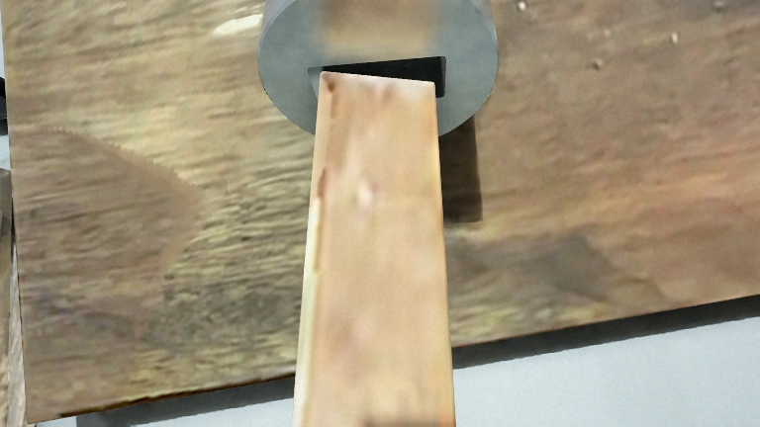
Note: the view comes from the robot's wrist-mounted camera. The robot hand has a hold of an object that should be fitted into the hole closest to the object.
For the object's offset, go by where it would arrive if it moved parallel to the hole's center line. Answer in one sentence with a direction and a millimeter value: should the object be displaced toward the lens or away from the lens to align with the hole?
It should be displaced 4.9 mm away from the lens.
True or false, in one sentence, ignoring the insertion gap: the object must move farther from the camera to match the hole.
True, it must move farther from the camera.
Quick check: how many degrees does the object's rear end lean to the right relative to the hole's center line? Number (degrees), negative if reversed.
-1
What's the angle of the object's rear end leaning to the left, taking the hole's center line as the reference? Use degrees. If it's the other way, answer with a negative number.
1
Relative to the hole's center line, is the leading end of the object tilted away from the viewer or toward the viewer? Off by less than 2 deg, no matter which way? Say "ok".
ok
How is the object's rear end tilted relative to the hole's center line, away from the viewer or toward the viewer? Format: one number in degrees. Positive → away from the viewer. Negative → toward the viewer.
1
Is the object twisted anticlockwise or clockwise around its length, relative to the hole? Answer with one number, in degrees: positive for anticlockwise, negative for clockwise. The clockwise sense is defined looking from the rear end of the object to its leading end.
-14
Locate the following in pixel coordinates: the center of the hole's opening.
(378, 83)
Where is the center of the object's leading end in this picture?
(376, 86)
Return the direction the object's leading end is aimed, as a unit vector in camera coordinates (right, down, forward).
[0.00, -0.91, 0.42]
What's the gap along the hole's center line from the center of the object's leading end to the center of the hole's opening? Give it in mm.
5.2 mm
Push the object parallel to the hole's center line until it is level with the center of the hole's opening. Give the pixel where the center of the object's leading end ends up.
(376, 64)
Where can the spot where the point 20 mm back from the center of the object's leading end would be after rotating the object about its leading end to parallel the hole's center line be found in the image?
(377, 181)
